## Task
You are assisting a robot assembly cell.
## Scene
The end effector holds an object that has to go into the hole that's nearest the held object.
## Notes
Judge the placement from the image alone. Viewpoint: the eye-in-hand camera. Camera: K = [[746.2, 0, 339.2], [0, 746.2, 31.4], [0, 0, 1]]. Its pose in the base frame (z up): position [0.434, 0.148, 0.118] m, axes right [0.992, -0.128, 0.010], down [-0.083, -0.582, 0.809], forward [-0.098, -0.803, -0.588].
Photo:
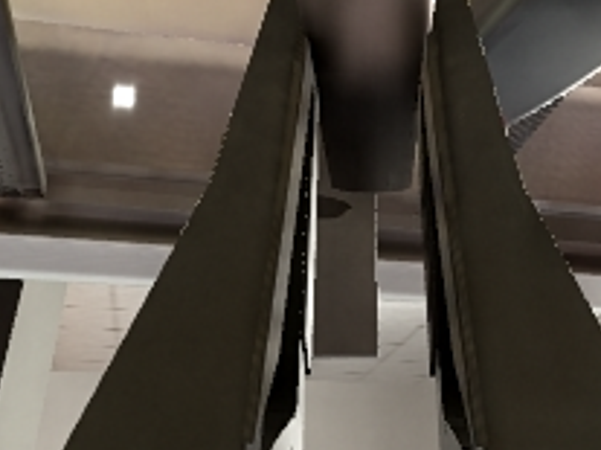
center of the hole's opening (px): (311, 206)
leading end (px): (371, 185)
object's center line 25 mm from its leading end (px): (369, 142)
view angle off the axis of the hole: 12 deg
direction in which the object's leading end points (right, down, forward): [0.05, 0.49, 0.87]
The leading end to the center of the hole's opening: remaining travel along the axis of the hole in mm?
Hard to tell from nearly end-on: roughly 12 to 30 mm. A side view would settle it.
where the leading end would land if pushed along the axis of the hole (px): (354, 198)
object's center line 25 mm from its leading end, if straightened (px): (404, 161)
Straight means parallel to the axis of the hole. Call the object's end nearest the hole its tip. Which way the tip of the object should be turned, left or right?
It should be turned to the left.
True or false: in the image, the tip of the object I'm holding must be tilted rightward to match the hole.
False
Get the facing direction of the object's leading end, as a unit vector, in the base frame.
[-0.08, -0.99, -0.12]
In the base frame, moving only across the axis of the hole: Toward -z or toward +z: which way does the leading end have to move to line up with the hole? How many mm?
+z, 2 mm
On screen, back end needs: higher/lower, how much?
Lower, 8°
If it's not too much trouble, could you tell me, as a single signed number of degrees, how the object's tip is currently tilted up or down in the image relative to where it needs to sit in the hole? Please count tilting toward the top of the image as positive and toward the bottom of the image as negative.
-8°
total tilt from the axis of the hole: 16 deg
